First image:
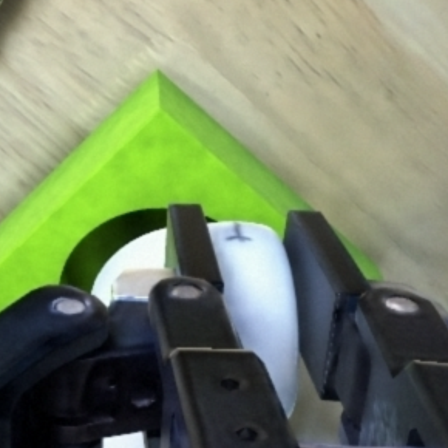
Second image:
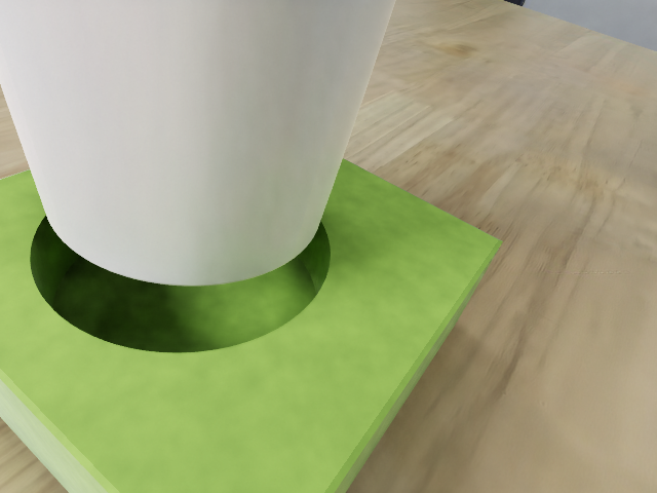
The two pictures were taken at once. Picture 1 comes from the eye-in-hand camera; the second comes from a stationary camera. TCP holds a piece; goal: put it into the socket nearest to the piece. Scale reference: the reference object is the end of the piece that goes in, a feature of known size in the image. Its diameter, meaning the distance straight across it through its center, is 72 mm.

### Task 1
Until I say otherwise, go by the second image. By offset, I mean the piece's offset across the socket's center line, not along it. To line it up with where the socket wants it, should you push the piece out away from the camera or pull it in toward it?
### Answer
Pull in
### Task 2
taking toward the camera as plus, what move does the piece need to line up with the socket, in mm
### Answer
+9.3 mm
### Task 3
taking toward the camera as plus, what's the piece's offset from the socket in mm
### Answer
-9.3 mm
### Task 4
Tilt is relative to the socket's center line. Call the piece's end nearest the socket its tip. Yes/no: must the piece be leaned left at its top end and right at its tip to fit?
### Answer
yes
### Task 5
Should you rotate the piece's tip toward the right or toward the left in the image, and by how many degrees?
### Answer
Toward the right, 2°
